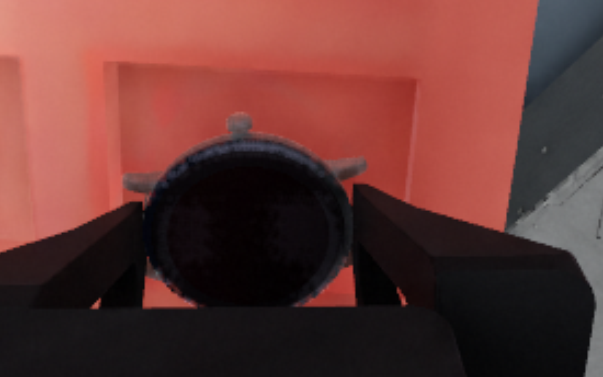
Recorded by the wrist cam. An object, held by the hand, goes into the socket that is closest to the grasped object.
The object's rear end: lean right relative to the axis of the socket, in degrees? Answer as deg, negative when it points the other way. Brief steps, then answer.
Leading end at (247, 209)
10 mm back along its center line: (248, 235)
If it were straight, that would be at (241, 234)
The difference has a component of 6.3 px right
At about 4.94 px/mm, that's 6.3 / 4.94 = 1.3 mm
Its rear end leans asin(1.3 / 10) = 7° that way, so its leading end points left
=> 7
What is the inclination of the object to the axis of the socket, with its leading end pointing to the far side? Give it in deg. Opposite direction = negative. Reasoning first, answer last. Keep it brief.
If it were straight, the object would be seen about 32° from end-on
It's seen about 31° from end-on
Its rear end leans 32 - 31 = 1° to the near side, so its leading end points to the far side
=> 1
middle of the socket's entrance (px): (256, 183)
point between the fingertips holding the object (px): (248, 220)
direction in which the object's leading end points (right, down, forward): [-0.02, -0.43, 0.90]
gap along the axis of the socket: 11.9 mm
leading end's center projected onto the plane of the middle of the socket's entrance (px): (254, 182)
